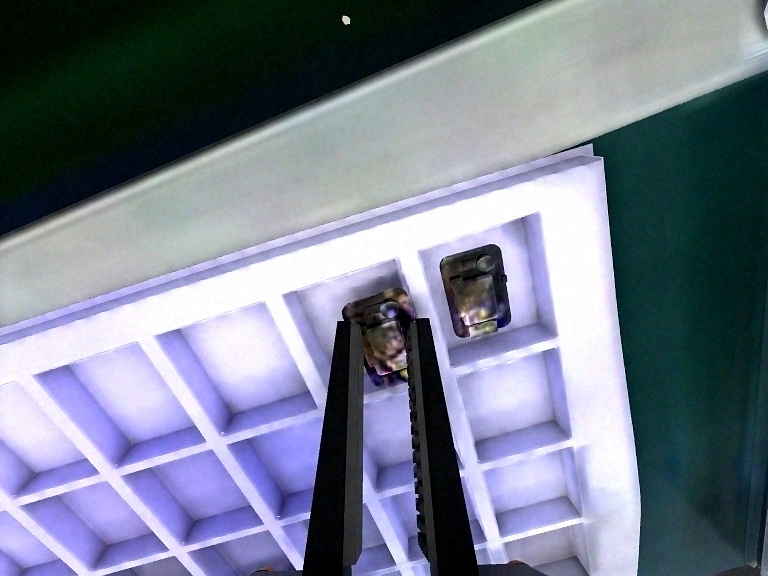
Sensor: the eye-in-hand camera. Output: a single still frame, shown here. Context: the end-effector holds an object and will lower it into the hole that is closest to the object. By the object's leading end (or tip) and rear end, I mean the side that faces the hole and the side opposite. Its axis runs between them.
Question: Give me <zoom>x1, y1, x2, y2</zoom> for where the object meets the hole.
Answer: <zoom>230, 120, 620, 510</zoom>
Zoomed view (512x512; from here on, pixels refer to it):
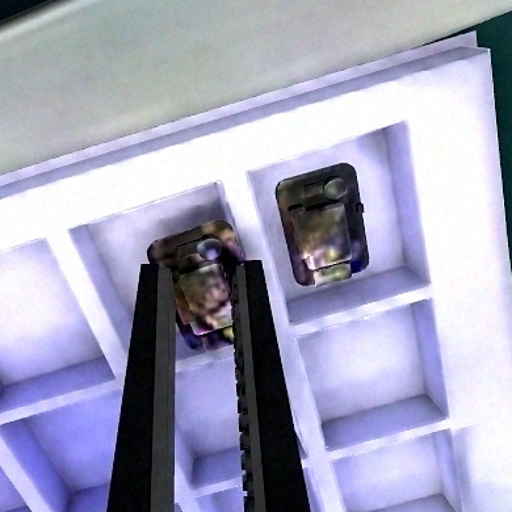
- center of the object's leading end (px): (207, 287)
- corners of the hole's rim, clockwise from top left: (66, 229), (221, 179), (269, 333), (135, 373)
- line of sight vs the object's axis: 29 deg
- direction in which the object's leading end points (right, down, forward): [-0.04, -0.34, 0.94]
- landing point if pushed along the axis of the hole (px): (207, 280)
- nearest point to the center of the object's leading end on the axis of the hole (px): (174, 291)
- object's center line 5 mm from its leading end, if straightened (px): (209, 295)
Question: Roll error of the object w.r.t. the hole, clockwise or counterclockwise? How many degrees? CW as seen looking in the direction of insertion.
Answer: counterclockwise, 2 deg
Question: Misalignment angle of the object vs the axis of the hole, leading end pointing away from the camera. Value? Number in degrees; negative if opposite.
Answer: 1
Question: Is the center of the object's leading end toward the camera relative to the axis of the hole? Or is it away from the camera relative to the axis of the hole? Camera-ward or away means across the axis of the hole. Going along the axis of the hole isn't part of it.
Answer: toward
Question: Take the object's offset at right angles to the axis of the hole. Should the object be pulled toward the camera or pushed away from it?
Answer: pushed
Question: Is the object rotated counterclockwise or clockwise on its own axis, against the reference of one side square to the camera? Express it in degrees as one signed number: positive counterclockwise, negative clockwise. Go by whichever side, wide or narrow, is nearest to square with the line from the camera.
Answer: 14
